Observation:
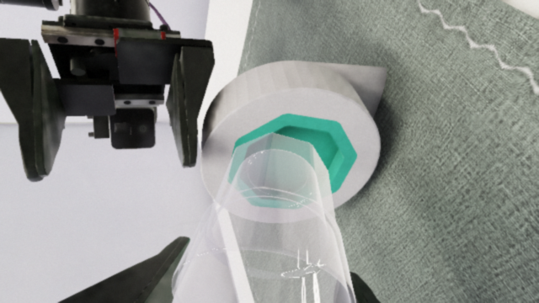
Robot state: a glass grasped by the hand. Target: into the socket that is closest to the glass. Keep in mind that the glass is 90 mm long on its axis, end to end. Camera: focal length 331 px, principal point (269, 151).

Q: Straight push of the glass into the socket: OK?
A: Not yet. Swing the glass's rear end 12 degrees right and 5 degrees to the far side, pivoting on its leading end. Move the glass 10.3 mm right and 4.4 mm to the far side. Then push it straight in.
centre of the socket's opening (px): (291, 167)
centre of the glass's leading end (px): (277, 173)
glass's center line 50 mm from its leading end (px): (270, 234)
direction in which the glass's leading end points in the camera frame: [0.10, -0.61, 0.79]
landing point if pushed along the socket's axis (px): (276, 166)
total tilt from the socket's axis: 13 degrees
